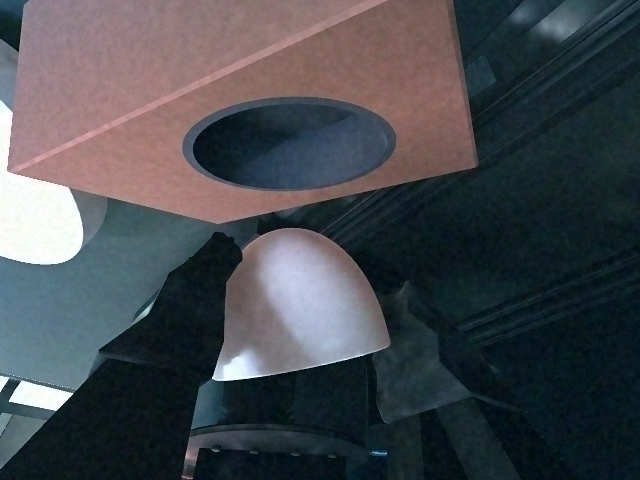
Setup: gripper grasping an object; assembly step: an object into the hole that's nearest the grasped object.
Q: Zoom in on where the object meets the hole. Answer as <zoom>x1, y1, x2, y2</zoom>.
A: <zoom>110, 30, 480, 400</zoom>
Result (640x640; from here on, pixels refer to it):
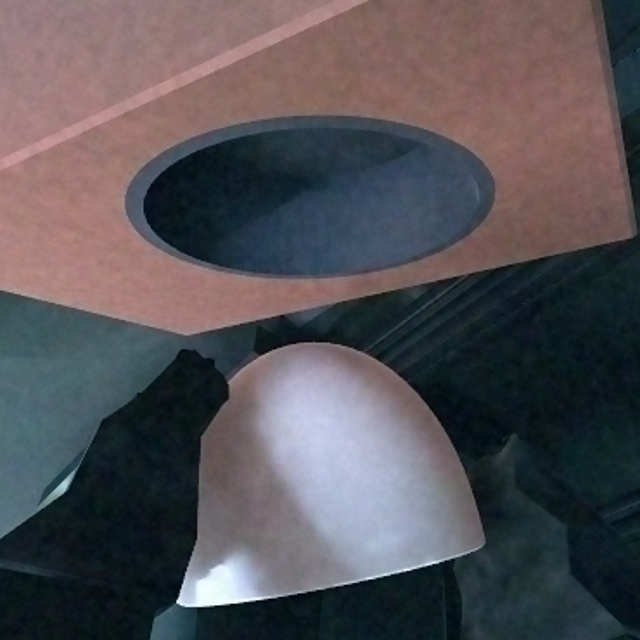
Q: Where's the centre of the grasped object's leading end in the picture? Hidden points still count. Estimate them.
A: (298, 348)
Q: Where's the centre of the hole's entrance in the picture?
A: (315, 220)
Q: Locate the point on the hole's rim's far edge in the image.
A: (315, 274)
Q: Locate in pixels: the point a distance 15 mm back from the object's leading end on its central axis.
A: (316, 458)
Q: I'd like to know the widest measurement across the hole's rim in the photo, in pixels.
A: 336
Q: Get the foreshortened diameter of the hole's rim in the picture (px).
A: 147
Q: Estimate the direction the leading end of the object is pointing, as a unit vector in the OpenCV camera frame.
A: [-0.18, -0.95, 0.24]
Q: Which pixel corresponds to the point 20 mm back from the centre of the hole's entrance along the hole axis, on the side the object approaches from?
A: (325, 383)
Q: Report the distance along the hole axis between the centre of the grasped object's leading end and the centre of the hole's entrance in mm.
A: 13.3 mm
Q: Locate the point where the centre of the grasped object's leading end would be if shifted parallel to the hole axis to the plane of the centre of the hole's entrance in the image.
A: (293, 255)
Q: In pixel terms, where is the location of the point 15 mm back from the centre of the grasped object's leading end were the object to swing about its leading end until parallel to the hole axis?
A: (304, 460)
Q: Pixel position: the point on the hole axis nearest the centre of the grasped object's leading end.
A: (321, 326)
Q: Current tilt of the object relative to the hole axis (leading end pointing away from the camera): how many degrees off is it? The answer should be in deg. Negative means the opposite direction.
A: 4
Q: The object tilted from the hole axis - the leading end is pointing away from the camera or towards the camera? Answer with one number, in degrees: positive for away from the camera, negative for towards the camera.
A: 4
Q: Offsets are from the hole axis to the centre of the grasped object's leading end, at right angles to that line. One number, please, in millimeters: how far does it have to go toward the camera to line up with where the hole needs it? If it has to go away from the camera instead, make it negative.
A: +11.1 mm
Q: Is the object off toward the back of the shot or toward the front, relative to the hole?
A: Toward the back
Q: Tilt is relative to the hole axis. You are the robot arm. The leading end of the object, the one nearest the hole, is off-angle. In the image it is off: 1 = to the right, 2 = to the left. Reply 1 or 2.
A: 2
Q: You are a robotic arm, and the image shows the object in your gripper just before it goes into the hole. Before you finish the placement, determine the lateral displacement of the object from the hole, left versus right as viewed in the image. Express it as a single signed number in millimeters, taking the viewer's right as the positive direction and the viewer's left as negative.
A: -3.0 mm
